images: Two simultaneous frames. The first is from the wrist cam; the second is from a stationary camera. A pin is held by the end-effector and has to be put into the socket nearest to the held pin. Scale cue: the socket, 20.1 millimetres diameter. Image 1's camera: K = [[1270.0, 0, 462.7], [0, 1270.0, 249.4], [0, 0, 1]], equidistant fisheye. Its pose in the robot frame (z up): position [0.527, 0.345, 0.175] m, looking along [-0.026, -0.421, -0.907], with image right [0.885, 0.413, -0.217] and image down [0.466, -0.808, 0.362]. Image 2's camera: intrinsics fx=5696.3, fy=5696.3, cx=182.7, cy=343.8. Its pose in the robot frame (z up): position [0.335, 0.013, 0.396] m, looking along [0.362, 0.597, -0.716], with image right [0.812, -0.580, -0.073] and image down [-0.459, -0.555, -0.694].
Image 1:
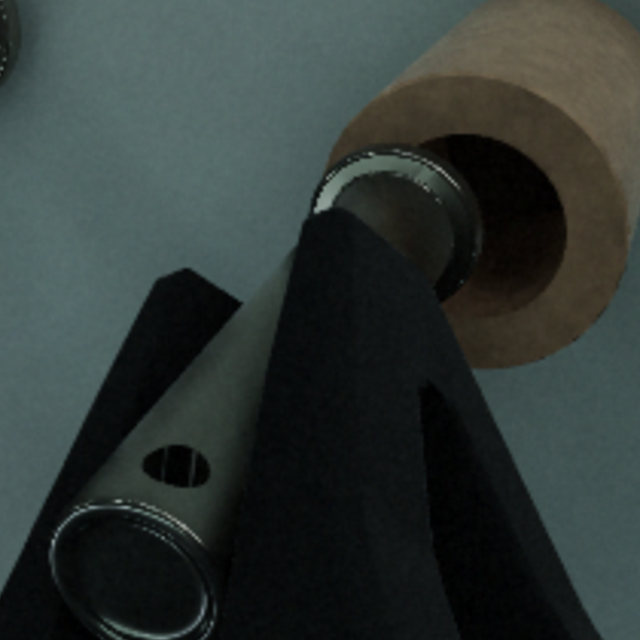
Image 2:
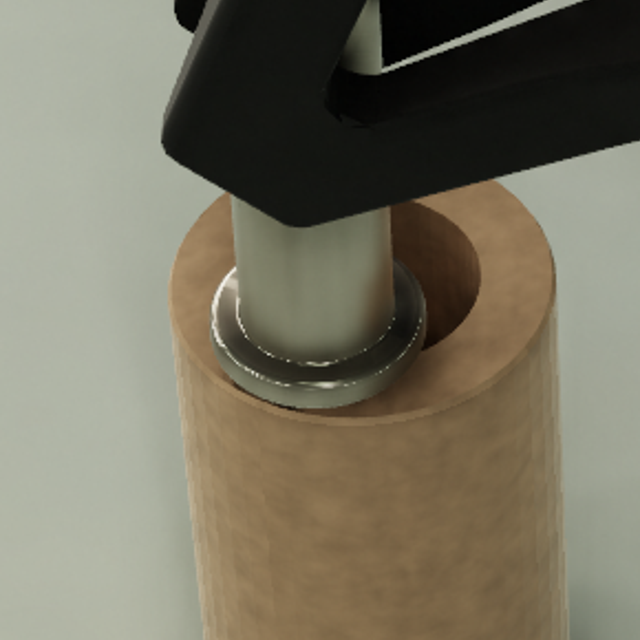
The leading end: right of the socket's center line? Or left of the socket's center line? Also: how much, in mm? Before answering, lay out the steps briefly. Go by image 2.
Leading end at (318, 333), socket at (361, 278)
Gap along the axis ≈ 0.3 mm
Pushed straight in, it lands at (318, 335)
Its miss has a component of 46.5 px left
Scale that way ≈ 11.98 px/mm
Offset = 46.5 / 11.98 = 3.9 mm
=> 3.9 mm left

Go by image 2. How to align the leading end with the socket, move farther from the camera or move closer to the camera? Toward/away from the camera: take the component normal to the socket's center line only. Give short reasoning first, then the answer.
Image 2: leading end at (318, 333), socket at (361, 278)
Image 1: leading end at (398, 223), socket at (469, 228)
Let g be the gap along the axis, d the offset away from image 2's camera, and s the offset to the right in image 2
s ≈ -3.9 mm
In image 2 it looks -4.2 mm out along the axis: 0.7 g + 0.71 d = -4.2
In image 1 it looks 3.4 mm out along the axis: 0.41 g - 0.8 d + 0.45 s = 3.4
Solving: g = 0.4 mm, d = -6.3 mm
=> Farther

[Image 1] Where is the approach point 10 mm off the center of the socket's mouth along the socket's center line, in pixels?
(446, 265)

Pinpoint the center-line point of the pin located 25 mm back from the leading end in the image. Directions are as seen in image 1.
(322, 327)

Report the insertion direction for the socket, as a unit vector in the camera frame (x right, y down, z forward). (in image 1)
[0.22, -0.36, 0.91]

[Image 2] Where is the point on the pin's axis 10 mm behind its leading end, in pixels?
(313, 248)

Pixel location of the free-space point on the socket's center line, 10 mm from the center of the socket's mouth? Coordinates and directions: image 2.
(355, 193)

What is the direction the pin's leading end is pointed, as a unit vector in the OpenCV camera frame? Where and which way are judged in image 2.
[0.06, 0.69, 0.72]

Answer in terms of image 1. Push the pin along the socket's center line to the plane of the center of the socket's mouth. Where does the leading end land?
(399, 222)

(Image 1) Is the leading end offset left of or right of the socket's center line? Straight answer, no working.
Left

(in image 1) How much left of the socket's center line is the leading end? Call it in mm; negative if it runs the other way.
+7.4
